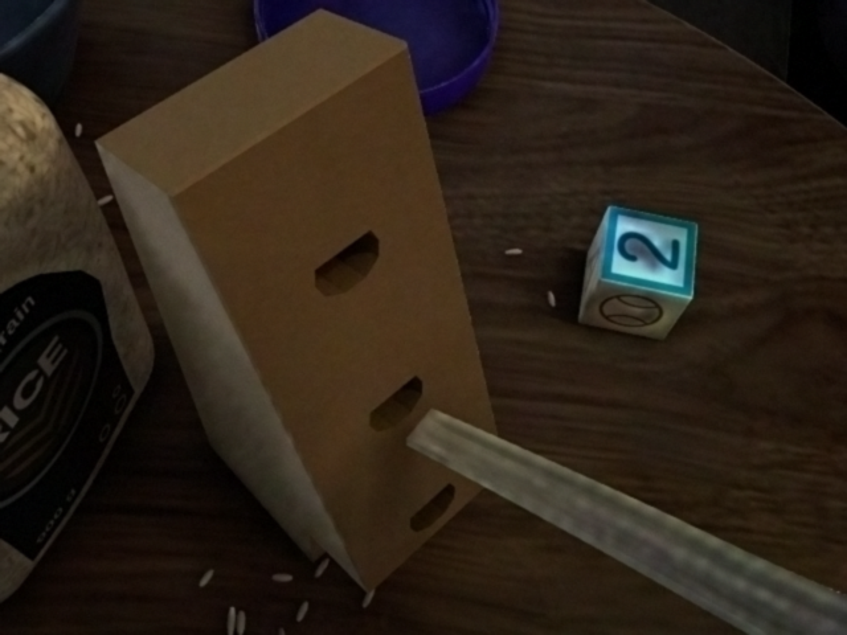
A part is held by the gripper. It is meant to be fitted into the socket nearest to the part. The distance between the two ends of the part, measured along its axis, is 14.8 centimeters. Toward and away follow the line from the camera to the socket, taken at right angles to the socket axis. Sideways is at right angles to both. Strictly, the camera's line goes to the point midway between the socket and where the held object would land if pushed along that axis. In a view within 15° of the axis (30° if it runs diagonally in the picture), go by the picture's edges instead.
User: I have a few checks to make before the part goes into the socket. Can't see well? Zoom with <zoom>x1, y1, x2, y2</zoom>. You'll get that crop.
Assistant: <zoom>300, 290, 610, 600</zoom>
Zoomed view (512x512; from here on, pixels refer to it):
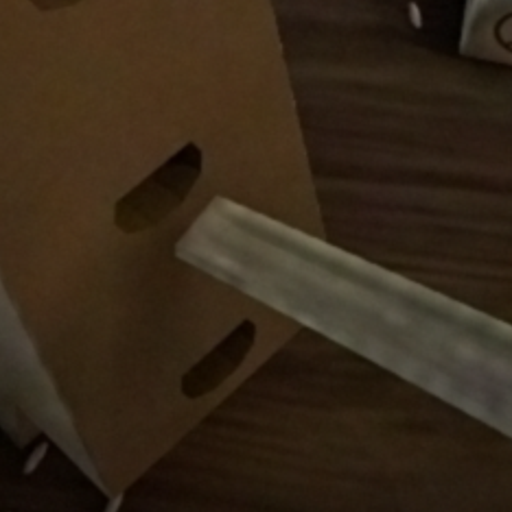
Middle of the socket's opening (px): [161, 193]
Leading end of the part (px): [198, 227]
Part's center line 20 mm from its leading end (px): [330, 291]
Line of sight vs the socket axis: 54°
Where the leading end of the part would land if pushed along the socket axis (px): [158, 196]

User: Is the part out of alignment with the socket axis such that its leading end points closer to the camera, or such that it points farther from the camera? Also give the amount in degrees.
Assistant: 5° closer

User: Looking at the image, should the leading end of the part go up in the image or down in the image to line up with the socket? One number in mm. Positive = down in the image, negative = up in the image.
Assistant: -0.5

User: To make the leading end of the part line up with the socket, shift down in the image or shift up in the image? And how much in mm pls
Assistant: 0.5 mm up

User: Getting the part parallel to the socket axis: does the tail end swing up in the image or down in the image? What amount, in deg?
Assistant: 10° down

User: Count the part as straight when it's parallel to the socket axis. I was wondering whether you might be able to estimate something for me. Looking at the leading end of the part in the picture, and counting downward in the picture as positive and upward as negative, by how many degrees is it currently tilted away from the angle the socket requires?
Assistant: +10°
